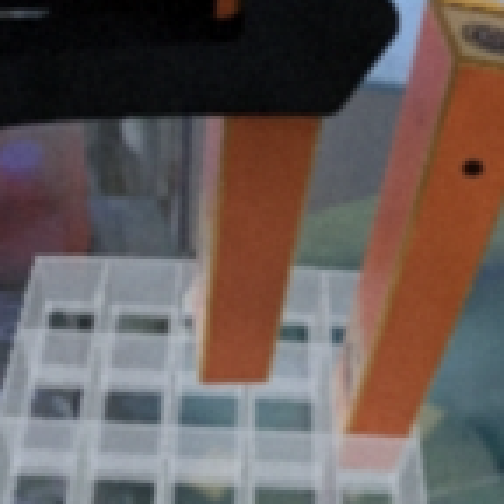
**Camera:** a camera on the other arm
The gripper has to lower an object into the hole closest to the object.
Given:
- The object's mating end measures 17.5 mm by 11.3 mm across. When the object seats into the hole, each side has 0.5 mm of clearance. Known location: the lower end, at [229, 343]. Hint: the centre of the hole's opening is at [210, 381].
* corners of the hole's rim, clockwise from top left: [175, 337], [249, 342], [248, 428], [168, 424]
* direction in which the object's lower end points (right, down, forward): [-0.08, 0.53, 0.84]
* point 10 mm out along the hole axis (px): [213, 342]
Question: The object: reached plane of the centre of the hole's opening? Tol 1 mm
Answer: no
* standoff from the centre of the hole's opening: 7.1 mm
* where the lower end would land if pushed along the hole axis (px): [226, 370]
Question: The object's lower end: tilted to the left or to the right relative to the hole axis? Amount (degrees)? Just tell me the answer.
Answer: left, 1°
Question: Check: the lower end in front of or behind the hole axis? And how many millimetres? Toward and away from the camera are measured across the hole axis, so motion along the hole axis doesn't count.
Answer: behind, 2.8 mm
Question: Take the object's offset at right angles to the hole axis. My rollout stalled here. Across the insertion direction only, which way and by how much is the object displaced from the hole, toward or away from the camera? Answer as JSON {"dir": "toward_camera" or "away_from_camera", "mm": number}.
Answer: {"dir": "away_from_camera", "mm": 2.8}
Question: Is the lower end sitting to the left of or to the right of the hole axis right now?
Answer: right
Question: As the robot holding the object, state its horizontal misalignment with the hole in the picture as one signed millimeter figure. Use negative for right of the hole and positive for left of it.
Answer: -2.5 mm
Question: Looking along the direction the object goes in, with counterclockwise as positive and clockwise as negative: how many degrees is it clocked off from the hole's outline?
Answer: 7°
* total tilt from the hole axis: 1°
